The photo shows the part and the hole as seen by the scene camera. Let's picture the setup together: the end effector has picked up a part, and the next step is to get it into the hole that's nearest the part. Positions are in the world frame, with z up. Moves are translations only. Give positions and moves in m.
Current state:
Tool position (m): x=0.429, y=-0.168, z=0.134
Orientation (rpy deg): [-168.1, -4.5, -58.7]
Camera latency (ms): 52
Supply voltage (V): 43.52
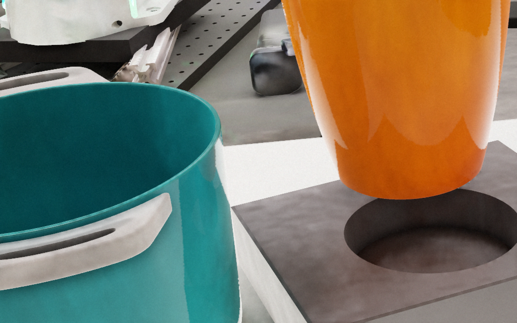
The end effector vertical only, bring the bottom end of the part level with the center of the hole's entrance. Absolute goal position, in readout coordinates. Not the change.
x=0.429, y=-0.168, z=0.120
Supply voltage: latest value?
43.52 V
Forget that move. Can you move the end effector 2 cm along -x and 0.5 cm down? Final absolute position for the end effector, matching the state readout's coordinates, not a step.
x=0.409, y=-0.168, z=0.129
